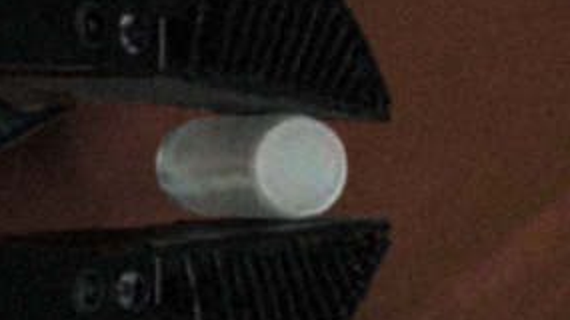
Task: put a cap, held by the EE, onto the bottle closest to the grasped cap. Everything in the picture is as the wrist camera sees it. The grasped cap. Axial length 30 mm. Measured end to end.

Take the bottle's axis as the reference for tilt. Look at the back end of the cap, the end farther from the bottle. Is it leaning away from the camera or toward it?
Toward it

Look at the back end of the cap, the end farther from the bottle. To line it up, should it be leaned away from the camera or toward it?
Away
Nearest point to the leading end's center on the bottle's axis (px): (139, 62)

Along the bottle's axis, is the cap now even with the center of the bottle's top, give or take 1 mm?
No
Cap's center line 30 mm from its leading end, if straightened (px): (311, 166)
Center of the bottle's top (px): (93, 67)
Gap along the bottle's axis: 15.6 mm
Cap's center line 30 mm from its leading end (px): (302, 166)
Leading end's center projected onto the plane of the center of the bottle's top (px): (159, 166)
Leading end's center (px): (206, 166)

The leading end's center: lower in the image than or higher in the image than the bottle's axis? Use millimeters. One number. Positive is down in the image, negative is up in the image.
17.2

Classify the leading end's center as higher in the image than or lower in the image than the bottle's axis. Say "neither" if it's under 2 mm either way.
Lower

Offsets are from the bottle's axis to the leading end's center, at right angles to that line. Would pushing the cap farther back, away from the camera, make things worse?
Yes

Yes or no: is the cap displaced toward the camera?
No
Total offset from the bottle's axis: 19.5 mm
